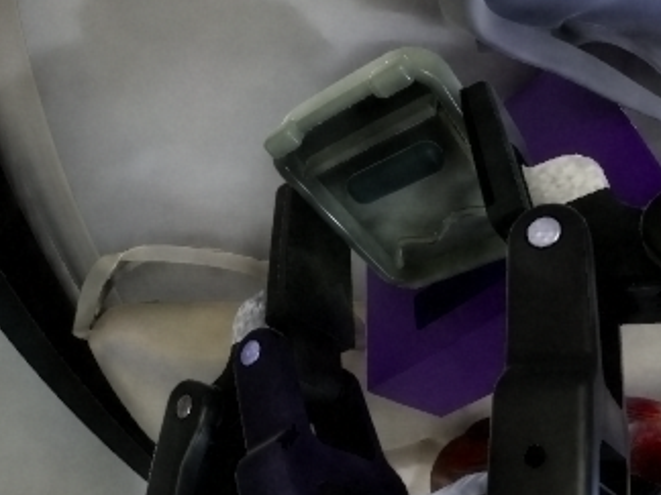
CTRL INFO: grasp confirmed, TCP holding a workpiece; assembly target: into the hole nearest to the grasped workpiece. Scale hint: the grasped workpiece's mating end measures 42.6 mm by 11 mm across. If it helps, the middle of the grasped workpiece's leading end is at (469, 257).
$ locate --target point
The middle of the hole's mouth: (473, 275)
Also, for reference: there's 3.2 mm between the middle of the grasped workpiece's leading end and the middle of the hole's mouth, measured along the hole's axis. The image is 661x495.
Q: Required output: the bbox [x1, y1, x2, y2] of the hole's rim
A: [413, 214, 547, 332]
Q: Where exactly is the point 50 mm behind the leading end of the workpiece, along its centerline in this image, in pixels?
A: (355, 110)
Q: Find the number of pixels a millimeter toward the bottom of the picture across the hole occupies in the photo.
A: 3.8
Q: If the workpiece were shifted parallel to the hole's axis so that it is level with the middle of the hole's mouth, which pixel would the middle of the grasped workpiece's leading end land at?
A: (477, 262)
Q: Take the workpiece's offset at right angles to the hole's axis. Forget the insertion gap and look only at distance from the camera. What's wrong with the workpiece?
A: Too far from the camera.
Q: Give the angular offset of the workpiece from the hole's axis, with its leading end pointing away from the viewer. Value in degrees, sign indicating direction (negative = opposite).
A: 3.3
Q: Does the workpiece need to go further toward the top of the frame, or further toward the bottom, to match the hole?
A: Further toward the bottom
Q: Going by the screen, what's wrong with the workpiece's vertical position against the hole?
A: It's high
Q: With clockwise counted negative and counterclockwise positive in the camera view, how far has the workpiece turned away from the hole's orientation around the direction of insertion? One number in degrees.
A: -4.8°
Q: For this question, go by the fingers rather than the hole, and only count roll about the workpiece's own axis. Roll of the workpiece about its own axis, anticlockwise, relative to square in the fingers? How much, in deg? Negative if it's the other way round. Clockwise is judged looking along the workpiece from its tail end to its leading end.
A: -5.2
